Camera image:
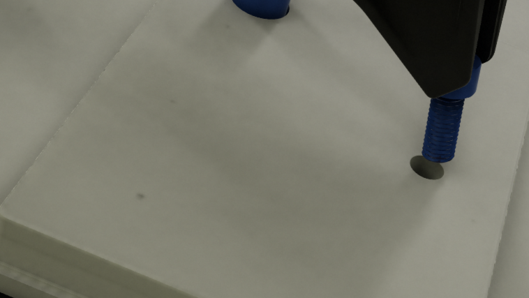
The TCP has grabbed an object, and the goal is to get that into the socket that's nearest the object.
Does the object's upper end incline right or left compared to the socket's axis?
Left

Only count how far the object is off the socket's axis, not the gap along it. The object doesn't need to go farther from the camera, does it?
No, it doesn't.

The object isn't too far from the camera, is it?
Yes, it is.

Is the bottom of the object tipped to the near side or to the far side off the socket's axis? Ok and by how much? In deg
2° to the near side
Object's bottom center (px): (437, 154)
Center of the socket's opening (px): (427, 167)
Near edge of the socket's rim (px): (422, 176)
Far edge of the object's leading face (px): (441, 146)
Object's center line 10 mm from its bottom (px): (444, 121)
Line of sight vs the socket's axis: 55°
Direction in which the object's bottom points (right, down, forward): [-0.12, 0.82, 0.56]
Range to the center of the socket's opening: 33.8 cm
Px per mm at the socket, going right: 3.9
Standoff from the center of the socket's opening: 3.9 mm
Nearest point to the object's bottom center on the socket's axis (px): (432, 155)
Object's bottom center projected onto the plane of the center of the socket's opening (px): (432, 166)
